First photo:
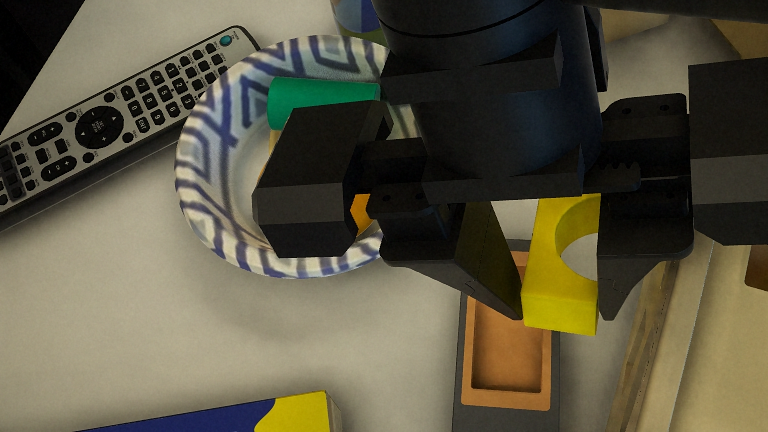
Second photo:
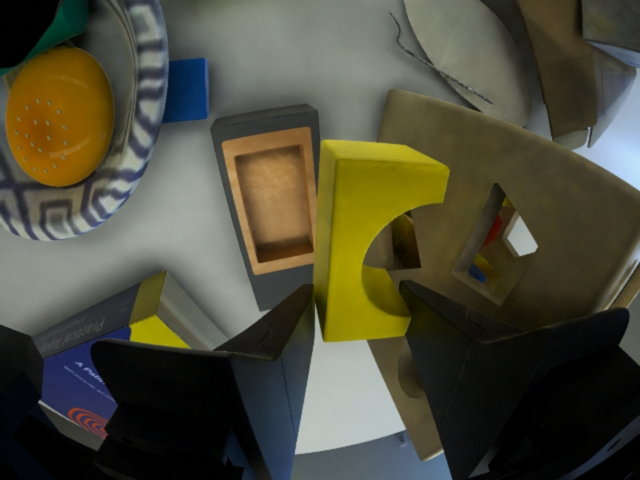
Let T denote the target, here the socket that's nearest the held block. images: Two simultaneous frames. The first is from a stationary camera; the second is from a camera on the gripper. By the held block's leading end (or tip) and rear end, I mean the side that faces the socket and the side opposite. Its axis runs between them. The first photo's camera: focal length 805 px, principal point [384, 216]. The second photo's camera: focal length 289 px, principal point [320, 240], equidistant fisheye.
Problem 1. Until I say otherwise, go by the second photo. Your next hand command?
Swing the held block's rear end 5 deg right and 7 deg farther from the camera, pivoting on its leading end. Turn it 8 deg counterclockwise, as seen from its rear end. Move the held block 27.8 mm left and 5.4 mm farther from the camera. Then guide it straight in.

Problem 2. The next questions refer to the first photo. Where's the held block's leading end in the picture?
[570, 268]

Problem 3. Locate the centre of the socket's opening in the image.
[508, 326]

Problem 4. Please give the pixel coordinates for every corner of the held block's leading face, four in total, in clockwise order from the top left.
[547, 207], [614, 214], [596, 337], [523, 326]

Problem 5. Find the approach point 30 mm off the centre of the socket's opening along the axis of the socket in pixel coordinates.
[509, 304]

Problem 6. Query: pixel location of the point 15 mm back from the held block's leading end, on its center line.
[569, 251]

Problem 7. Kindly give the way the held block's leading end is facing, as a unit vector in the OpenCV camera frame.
[0.22, 0.53, 0.82]

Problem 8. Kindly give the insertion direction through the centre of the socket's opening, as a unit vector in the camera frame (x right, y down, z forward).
[0.12, 0.44, 0.89]

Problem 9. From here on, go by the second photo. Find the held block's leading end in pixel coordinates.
[356, 223]

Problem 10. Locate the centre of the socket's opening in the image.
[277, 209]

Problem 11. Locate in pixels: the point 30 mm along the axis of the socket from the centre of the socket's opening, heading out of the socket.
[286, 242]

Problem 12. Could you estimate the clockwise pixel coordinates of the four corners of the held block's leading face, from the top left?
[320, 138], [406, 144], [381, 286], [312, 289]

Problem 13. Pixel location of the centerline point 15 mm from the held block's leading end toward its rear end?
[366, 244]

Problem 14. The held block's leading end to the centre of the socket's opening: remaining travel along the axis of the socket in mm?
44.4 mm

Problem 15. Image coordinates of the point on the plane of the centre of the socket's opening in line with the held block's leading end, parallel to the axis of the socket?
[325, 177]

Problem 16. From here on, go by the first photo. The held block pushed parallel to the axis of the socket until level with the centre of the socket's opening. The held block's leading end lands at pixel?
[562, 304]

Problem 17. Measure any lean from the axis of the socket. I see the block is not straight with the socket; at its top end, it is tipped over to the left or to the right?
It is tipped to the left.

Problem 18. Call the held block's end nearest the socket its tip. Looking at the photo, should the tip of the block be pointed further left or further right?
It should be pointed further left.
